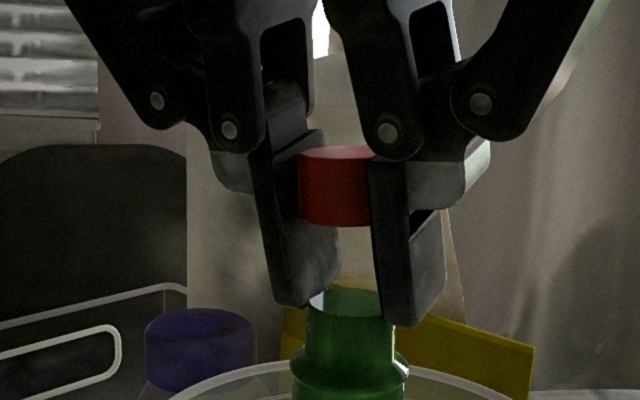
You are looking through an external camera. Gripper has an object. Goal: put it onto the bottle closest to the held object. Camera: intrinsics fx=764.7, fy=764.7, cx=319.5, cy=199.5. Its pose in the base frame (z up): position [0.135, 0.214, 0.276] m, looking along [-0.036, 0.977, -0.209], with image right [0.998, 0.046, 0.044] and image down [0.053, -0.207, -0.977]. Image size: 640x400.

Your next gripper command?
Swing the object's back end 5 degrees right, pivoting on its lower end. Move the object 0.8 mm right and 3.0 mm away from the camera. Then slide it straight on.

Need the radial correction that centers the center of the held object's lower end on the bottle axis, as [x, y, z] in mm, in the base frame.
[0.9, 3.0, 0.0]

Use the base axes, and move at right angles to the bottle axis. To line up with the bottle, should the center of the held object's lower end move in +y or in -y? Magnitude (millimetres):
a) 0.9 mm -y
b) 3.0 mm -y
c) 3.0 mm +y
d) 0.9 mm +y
c

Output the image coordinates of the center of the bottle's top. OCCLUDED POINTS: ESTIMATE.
[352, 301]

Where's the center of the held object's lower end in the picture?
[353, 215]

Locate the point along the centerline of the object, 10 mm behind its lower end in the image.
[352, 170]

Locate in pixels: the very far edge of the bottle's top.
[352, 287]

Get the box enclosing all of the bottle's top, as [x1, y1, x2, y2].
[308, 287, 396, 317]

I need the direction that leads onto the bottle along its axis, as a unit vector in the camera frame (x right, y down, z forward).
[-0.04, 0.98, 0.21]

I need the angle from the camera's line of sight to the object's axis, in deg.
78 degrees

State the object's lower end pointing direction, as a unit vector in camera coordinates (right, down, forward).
[0.03, 0.98, 0.19]

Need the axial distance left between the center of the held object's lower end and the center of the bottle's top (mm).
21.0 mm

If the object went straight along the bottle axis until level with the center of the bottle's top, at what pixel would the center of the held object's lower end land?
[348, 305]

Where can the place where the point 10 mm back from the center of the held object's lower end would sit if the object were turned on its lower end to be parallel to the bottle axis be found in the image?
[355, 171]
